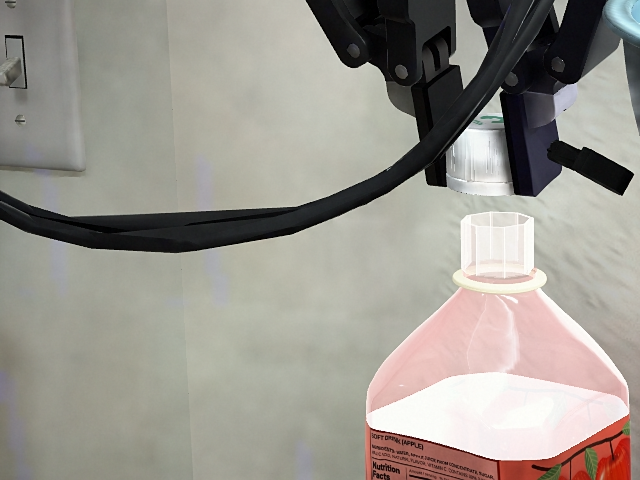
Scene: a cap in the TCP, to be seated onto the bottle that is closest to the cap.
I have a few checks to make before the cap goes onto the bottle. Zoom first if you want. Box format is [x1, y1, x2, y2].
[360, 110, 560, 310]
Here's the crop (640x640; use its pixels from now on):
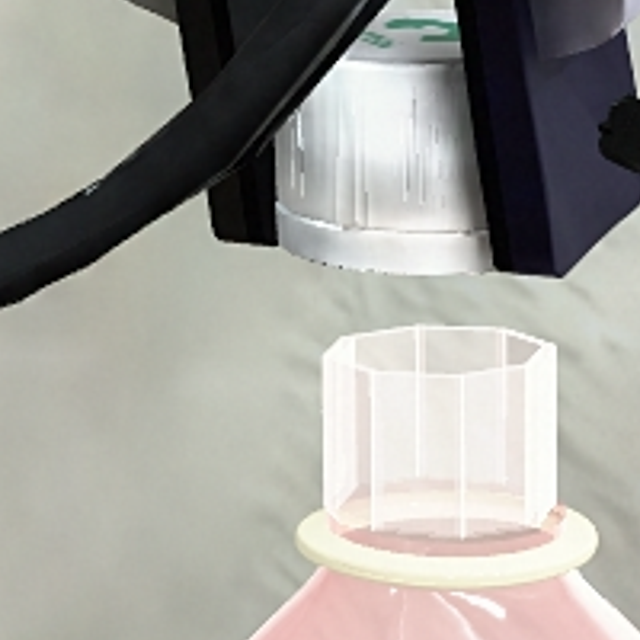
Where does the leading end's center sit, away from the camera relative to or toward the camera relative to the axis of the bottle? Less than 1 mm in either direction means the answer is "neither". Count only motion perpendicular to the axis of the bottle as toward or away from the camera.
toward
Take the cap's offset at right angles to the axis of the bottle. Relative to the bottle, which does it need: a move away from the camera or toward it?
away
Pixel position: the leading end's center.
(426, 247)
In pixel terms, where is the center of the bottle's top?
(438, 350)
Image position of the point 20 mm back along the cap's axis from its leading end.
(422, 62)
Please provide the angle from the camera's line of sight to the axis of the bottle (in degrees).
77 degrees
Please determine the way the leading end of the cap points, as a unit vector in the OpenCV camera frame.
[0.04, 0.97, 0.24]
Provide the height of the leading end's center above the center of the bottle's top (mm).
12.3 mm
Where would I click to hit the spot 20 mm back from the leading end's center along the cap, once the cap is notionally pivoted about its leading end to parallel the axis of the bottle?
(424, 62)
